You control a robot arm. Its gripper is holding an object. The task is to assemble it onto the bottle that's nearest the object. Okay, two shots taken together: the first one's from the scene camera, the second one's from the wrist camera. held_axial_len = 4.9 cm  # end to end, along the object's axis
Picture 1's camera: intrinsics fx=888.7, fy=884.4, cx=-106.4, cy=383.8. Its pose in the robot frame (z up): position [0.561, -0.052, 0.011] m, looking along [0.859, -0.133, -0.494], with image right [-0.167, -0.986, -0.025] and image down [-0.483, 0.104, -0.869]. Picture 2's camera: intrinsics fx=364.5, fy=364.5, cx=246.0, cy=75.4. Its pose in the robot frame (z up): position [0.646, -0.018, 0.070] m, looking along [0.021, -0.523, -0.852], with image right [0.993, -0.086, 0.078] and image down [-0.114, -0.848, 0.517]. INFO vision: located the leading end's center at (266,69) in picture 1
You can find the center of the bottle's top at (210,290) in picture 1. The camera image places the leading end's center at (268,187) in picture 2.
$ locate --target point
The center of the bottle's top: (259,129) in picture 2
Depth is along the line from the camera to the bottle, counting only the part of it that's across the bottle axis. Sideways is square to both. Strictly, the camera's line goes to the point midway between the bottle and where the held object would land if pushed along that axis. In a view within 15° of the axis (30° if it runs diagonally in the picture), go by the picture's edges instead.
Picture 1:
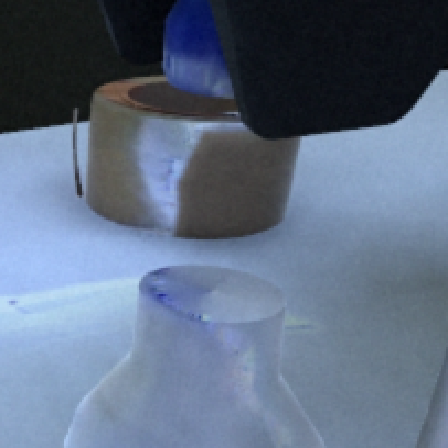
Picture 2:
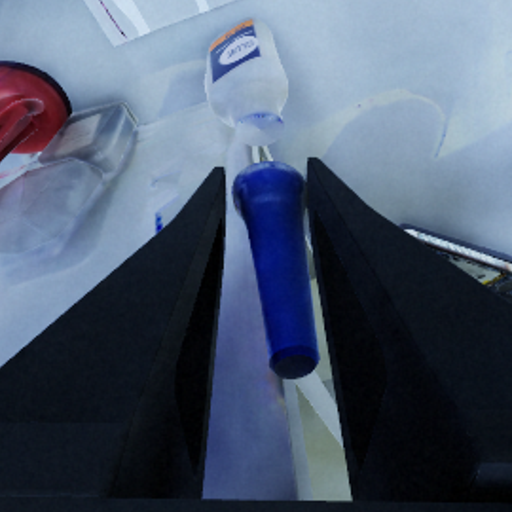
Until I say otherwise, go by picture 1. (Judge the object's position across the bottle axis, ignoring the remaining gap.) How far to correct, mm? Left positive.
1.9 mm
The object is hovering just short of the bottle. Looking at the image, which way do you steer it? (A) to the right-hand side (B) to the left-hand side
B
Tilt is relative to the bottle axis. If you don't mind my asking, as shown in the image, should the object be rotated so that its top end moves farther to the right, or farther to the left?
Its top end should move 5° farther to the right.
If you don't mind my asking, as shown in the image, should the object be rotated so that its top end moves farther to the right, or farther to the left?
Its top end should move 5° farther to the right.
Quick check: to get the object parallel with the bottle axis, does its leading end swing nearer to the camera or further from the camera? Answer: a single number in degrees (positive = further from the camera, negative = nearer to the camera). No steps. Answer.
-4
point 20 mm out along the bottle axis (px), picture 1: (238,121)
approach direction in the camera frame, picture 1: [0.03, 0.87, 0.49]
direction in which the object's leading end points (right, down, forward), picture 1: [0.14, 0.84, 0.52]
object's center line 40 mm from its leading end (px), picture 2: (289,321)
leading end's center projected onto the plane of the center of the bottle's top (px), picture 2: (259,134)
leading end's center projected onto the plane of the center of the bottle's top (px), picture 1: (228,290)
